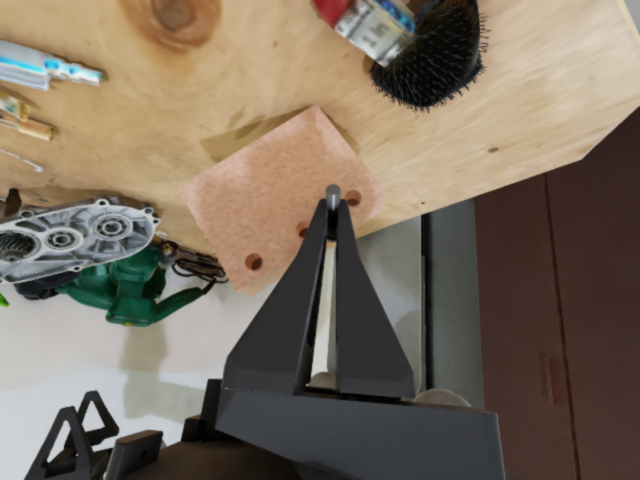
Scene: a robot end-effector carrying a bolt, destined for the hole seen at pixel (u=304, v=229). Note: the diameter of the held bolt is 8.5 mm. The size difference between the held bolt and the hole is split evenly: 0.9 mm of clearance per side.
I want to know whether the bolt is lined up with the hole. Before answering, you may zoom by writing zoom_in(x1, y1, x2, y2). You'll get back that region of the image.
zoom_in(260, 140, 410, 290)
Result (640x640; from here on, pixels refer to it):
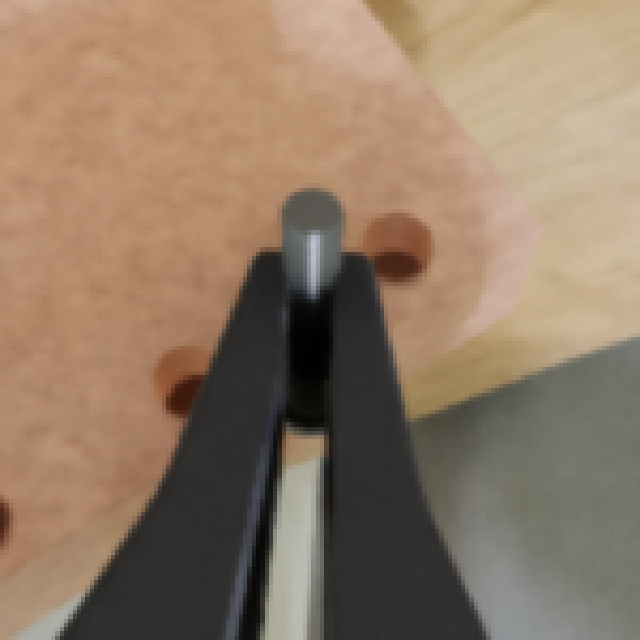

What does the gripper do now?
Swing the bolt's rear end 4.8° left and 10.1° toward the camera, pivoting on its leading end. Shift the bolt 14 mm left and 15 mm away from the camera. Then push it straight in.
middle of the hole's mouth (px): x=188, y=380
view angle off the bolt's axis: 26.5°
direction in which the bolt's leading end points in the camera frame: [0.03, 0.44, 0.90]
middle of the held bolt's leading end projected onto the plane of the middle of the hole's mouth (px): x=314, y=457
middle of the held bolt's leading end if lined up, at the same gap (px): x=165, y=325
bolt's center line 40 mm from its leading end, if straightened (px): x=297, y=292
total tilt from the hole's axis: 11.2°
